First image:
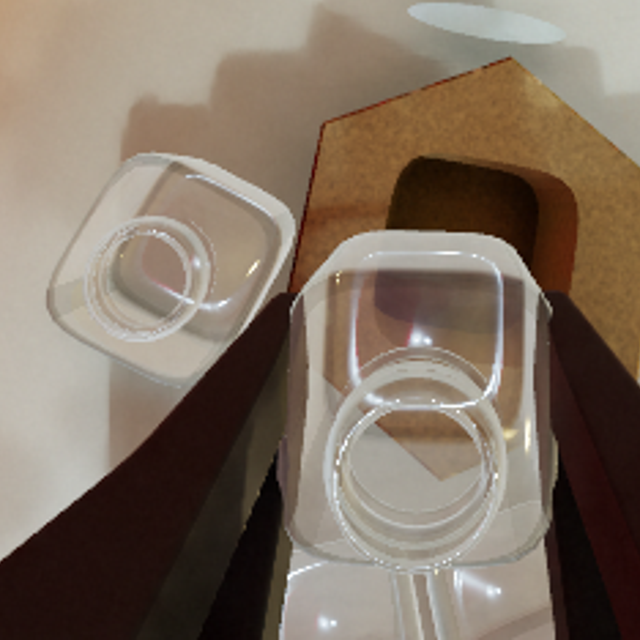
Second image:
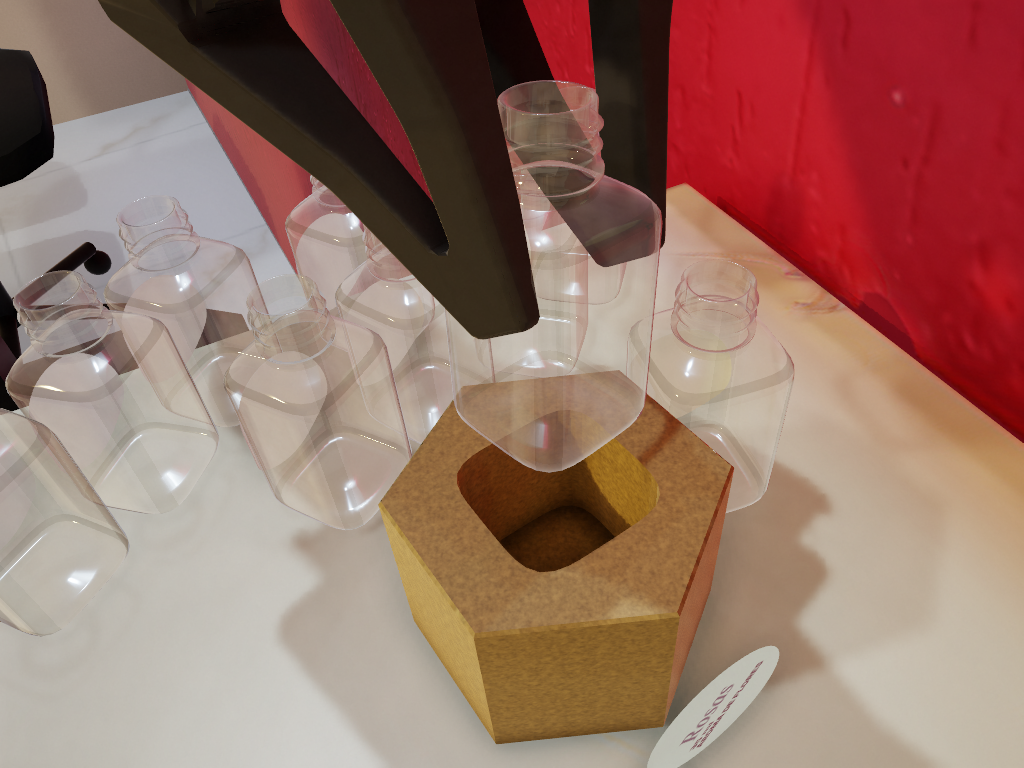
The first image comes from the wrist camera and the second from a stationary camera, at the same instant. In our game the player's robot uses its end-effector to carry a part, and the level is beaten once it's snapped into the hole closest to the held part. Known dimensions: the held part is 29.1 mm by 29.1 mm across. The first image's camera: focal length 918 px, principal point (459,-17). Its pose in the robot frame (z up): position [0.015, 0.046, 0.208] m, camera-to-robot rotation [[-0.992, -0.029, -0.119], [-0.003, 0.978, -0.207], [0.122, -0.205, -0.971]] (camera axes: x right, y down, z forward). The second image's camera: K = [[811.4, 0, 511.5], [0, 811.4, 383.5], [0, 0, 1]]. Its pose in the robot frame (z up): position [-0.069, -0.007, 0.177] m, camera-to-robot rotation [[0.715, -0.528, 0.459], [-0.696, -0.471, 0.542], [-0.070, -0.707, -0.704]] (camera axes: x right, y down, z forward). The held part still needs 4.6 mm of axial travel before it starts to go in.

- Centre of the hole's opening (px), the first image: (478,258)
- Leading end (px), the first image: (425,330)
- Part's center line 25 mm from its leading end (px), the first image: (421,375)
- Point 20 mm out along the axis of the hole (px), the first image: (499,271)
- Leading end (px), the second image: (549,413)
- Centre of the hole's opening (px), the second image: (556,483)
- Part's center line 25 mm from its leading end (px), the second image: (548,300)
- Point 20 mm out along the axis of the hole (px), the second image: (552,407)
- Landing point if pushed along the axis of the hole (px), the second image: (550,430)
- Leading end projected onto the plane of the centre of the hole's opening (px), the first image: (422,325)

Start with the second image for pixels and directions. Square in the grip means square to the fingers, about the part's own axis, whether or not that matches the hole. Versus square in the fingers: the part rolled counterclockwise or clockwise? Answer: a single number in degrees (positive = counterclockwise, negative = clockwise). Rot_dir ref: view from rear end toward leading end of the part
-1

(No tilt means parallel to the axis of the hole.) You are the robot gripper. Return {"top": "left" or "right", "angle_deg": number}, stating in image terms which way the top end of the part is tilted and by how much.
{"top": "right", "angle_deg": 2}

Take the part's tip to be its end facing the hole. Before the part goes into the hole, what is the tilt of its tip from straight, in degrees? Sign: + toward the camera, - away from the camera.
+6°

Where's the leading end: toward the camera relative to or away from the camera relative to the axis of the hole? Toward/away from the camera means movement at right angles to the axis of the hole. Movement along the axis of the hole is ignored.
Away

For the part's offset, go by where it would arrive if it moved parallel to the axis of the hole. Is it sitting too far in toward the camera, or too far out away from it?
Too far out away from it

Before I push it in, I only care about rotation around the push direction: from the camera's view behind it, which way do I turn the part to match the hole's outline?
Clockwise

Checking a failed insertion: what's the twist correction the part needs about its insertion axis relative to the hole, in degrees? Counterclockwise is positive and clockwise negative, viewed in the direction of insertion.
-9°

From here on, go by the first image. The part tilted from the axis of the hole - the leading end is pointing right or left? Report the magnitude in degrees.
6° right

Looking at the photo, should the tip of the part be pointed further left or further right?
It should be pointed further left.
